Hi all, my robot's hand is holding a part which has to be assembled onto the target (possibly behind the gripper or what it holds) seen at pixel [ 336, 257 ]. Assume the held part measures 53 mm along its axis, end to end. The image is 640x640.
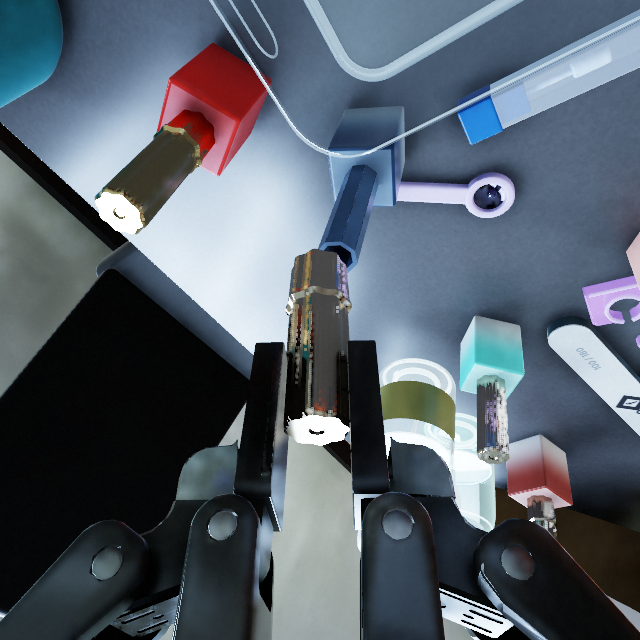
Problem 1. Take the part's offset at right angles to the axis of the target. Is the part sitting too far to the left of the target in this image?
Yes
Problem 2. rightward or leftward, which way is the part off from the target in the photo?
leftward
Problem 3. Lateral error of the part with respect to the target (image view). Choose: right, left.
Left
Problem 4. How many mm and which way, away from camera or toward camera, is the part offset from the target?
1.5 mm toward the camera.
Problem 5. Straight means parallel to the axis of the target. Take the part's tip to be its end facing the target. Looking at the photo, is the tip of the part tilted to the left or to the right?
To the left.
